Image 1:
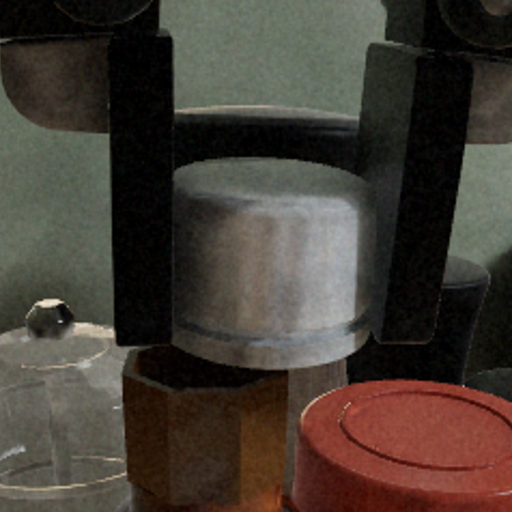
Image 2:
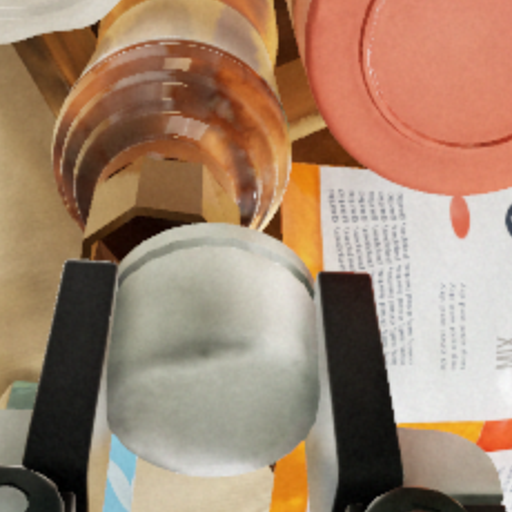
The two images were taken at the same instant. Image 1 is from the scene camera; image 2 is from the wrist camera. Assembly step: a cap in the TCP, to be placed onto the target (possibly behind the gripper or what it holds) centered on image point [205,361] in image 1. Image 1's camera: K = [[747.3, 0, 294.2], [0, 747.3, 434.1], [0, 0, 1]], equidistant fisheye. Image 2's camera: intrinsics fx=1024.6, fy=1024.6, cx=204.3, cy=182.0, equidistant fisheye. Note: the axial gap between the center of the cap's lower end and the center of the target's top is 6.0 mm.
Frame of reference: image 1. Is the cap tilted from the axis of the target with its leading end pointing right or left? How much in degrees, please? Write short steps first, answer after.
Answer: Leading end at (263, 320)
20 mm back along its center line: (272, 178)
If it were straight, that would be at (268, 175)
The difference has a component of 3.7 px right
At about 7.77 px/mm, that's 3.7 / 7.77 = 0.5 mm
Its tail end leans asin(0.5 / 20) = 1° that way, so its leading end points left
Final answer: left, 1°
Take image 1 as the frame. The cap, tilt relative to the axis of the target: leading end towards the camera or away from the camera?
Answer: away
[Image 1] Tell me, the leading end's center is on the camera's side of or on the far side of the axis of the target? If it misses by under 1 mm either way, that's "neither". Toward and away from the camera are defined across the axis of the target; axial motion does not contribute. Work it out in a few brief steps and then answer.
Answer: Image 1: leading end at (263, 320), target at (205, 361)
Image 2: leading end at (212, 307), target at (157, 279)
Let g be the gap along the axis, d the offset away from image 1's camera, and s the offset to the right in image 1
s ≈ 7.9 mm
In image 1 it looks 5.7 mm out along the axis: 0.94 g + 0.35 d - 0.01 s = 5.7
In image 2 it looks 3.1 mm out along the axis: 0.53 g - 0.85 d + 0.05 s = 3.1
Solving: g = 6.0 mm, d = 0.5 mm
Final answer: neither
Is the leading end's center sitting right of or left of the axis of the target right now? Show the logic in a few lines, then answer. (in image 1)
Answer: Leading end at (263, 320), target at (205, 361)
Gap along the axis ≈ 6.0 mm
Pushed straight on, it lands at (262, 360)
Its miss has a component of 56.5 px right
Scale that way ≈ 7.13 px/mm
Offset = 56.5 / 7.13 = 7.9 mm
Final answer: right
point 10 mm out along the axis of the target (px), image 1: (205, 292)
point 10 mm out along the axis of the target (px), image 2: (153, 318)
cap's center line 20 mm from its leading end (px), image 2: (211, 412)
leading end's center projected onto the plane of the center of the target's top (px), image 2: (212, 284)
